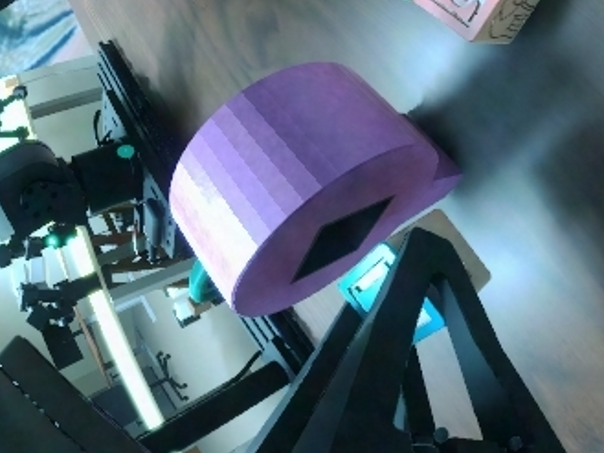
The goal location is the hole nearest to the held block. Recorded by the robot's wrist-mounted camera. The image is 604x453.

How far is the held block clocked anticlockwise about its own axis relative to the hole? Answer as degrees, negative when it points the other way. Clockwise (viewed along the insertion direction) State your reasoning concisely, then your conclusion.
Across its leading end, its midline runs from (364, 265) to (412, 221)
Matched to the hole, that would run from (365, 265) to (412, 221)
So it's rolled about 2° clockwise
Answer: -2
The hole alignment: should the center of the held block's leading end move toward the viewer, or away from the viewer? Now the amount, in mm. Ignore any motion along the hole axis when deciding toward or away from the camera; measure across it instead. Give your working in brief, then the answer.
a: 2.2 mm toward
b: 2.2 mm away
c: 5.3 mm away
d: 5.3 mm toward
Leading end at (387, 245), hole at (342, 240)
Gap along the axis ≈ 12.5 mm
Pushed straight in, it lands at (363, 216)
Its miss has a component of 4.7 px toward the viewer
Scale that way ≈ 0.88 px/mm
Offset = 4.7 / 0.88 = 5.3 mm
Answer: c
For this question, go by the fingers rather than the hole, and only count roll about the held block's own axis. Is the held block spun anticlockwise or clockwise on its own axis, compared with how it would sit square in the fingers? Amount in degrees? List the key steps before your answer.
Across its leading end, its midline runs from (364, 265) to (412, 221)
Square in the fingers, that would run from (365, 265) to (412, 221)
So it's rolled about 1° clockwise
Answer: Clockwise, 1°
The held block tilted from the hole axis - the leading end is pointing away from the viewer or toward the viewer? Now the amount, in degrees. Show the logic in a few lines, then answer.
If it were straight, the held block would be seen about 77° from end-on
It's seen about 85° from end-on
Its back end leans 85 - 77 = 8° away from the viewer, so its leading end points toward the viewer
Answer: Toward, 8°
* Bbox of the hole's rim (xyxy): [294, 198, 390, 280]
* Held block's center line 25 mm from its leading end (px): (434, 306)
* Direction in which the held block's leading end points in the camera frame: [-0.60, -0.79, 0.13]
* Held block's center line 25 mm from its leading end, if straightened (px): (436, 305)
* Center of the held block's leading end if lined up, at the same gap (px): (364, 268)
